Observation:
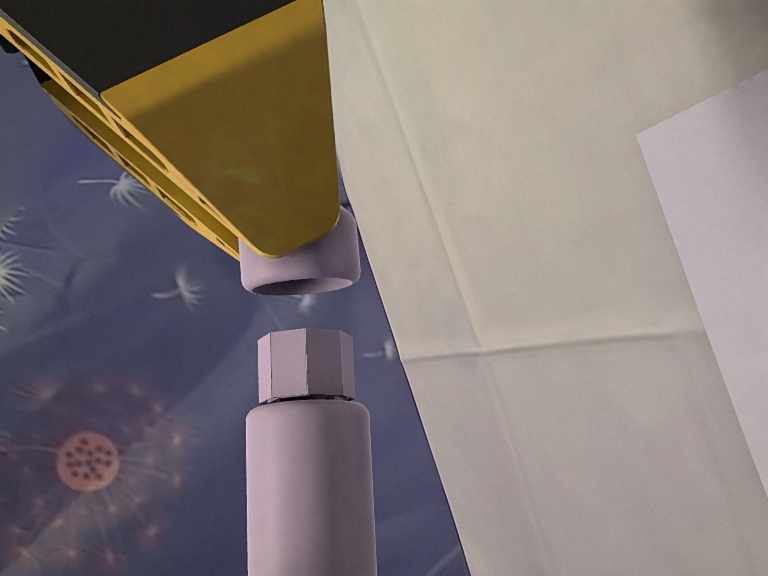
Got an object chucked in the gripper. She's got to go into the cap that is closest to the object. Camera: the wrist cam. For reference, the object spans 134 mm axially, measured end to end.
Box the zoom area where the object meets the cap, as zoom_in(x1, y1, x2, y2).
zoom_in(110, 146, 540, 576)
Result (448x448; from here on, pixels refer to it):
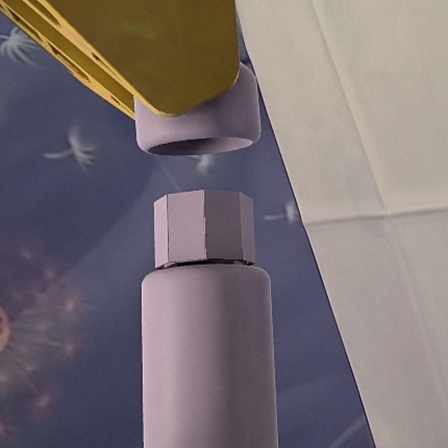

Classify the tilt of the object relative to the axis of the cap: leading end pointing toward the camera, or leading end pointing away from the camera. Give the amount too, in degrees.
Away, 7 degrees

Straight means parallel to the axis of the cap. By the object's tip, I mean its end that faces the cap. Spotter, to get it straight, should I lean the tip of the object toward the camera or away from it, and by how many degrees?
Toward the camera, 7°

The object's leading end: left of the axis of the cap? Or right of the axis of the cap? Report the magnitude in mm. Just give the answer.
Left, 0.3 mm

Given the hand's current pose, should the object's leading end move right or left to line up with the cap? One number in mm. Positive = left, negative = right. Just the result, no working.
-0.3

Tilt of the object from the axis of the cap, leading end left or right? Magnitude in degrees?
Right, 3 degrees

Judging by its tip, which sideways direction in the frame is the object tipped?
Right

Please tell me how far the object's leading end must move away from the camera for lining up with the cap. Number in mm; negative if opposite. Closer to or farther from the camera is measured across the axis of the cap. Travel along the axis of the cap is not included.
0.6

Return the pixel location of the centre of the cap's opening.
(200, 146)

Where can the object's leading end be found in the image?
(203, 200)

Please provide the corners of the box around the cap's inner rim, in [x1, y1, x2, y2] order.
[147, 137, 252, 155]

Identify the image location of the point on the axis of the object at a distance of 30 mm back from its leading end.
(209, 379)

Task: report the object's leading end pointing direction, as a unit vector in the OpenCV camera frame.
[-0.05, -0.96, 0.26]

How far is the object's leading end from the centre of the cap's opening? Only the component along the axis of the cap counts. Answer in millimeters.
9.5 mm

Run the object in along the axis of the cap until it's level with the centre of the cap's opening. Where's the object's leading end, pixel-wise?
(199, 146)

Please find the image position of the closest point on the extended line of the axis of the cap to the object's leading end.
(205, 200)

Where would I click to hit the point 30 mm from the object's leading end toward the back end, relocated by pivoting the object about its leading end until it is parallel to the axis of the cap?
(218, 378)
